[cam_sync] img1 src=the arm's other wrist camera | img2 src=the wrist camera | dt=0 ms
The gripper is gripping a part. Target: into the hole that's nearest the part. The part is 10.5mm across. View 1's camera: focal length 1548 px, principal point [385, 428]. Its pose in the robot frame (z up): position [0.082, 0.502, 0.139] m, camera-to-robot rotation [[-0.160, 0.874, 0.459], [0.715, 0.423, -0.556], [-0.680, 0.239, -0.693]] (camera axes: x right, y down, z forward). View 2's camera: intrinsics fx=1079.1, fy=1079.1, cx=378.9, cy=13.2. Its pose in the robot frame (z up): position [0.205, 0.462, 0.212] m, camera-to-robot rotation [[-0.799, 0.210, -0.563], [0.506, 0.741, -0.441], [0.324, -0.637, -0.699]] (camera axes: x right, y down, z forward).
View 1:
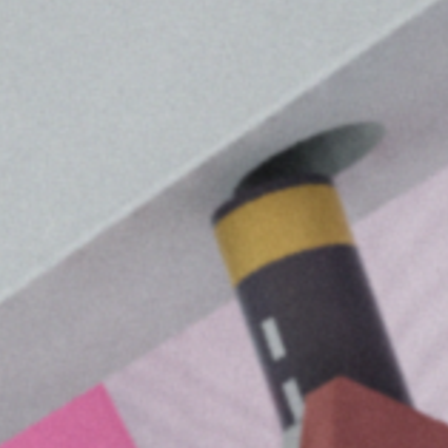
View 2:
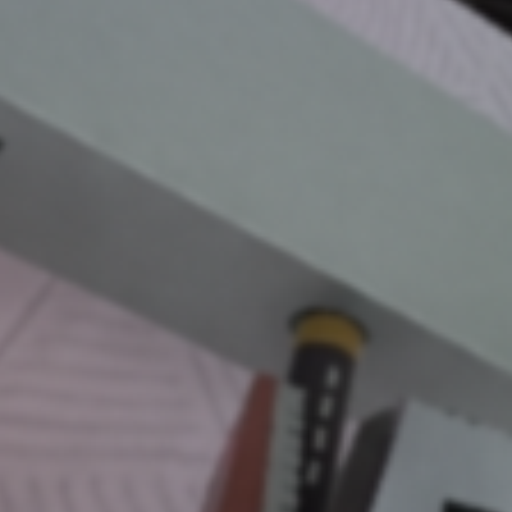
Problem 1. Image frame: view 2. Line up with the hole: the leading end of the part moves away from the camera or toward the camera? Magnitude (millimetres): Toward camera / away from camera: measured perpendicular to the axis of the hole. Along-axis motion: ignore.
away, 5.0 mm
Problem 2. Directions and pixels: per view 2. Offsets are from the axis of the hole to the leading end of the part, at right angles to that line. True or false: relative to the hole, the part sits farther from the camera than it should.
False
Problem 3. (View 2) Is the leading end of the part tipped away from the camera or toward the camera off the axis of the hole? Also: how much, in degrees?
away, 6.5°
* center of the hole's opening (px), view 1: [309, 164]
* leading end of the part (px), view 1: [271, 199]
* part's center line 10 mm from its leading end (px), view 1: [312, 315]
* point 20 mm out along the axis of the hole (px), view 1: [413, 384]
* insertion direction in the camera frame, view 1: [-0.42, -0.90, 0.10]
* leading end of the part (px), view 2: [331, 328]
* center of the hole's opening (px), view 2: [328, 330]
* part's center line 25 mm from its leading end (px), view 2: [299, 474]
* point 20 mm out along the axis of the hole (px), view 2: [302, 448]
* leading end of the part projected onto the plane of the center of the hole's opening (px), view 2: [334, 315]
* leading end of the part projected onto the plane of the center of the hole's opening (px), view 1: [259, 175]
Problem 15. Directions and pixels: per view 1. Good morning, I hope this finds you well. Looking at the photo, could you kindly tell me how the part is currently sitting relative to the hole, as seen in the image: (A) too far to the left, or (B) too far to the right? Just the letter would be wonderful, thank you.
A
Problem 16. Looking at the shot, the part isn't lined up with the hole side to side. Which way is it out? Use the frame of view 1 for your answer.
Left
